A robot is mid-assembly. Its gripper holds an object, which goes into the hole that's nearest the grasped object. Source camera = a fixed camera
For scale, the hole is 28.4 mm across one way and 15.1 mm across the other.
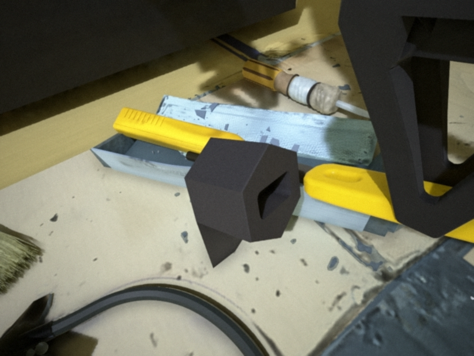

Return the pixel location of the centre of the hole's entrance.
(275, 194)

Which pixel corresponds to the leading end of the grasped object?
(310, 177)

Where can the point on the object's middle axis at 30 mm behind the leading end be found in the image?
(368, 191)

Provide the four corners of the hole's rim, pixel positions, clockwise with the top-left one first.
(256, 194), (289, 169), (291, 194), (260, 222)

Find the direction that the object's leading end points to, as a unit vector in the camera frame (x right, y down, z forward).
[-0.68, -0.21, 0.71]

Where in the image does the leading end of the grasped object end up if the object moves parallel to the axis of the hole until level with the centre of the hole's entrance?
(294, 174)

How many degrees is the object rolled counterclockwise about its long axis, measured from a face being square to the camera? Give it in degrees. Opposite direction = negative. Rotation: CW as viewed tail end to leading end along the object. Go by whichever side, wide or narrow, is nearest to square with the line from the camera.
+32

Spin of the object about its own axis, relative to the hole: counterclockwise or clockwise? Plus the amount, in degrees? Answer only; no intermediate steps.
0°

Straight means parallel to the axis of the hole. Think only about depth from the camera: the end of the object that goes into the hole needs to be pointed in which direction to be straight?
Toward the camera

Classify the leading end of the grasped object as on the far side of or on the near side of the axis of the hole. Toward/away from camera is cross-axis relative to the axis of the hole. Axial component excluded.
far side

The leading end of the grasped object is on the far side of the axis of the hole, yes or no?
yes

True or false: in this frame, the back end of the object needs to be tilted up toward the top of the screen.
True

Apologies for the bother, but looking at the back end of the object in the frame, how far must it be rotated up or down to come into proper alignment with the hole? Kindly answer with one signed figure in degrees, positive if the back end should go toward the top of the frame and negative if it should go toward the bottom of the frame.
+3°

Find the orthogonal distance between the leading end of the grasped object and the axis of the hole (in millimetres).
18.4 mm
